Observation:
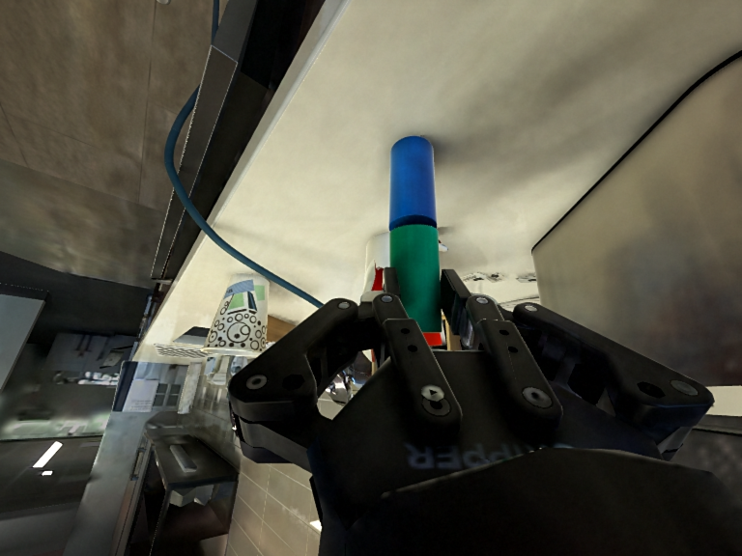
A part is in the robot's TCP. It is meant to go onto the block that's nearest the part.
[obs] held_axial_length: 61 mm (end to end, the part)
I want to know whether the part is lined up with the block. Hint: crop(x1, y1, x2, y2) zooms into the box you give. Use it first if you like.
crop(320, 170, 490, 340)
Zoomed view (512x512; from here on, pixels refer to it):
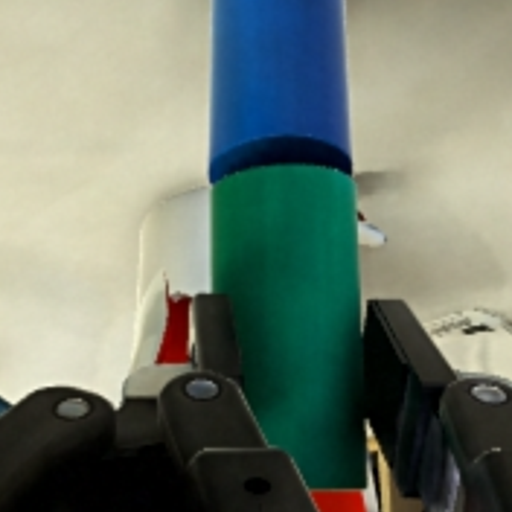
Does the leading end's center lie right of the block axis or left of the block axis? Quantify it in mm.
0.5 mm right
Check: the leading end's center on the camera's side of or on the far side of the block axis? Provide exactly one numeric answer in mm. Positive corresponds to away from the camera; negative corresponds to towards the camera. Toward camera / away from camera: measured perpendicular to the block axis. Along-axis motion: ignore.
+0.5
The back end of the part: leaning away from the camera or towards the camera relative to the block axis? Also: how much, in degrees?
11 degrees away
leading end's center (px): [282, 189]
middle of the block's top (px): [279, 176]
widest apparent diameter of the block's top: 146 px
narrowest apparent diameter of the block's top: 75 px
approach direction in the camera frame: [0.04, -0.93, 0.36]
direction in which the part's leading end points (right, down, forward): [0.00, -0.98, 0.18]
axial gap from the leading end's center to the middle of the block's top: 2.8 mm
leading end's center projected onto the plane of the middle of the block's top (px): [281, 177]
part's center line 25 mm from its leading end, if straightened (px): [283, 301]
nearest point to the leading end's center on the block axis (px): [279, 188]
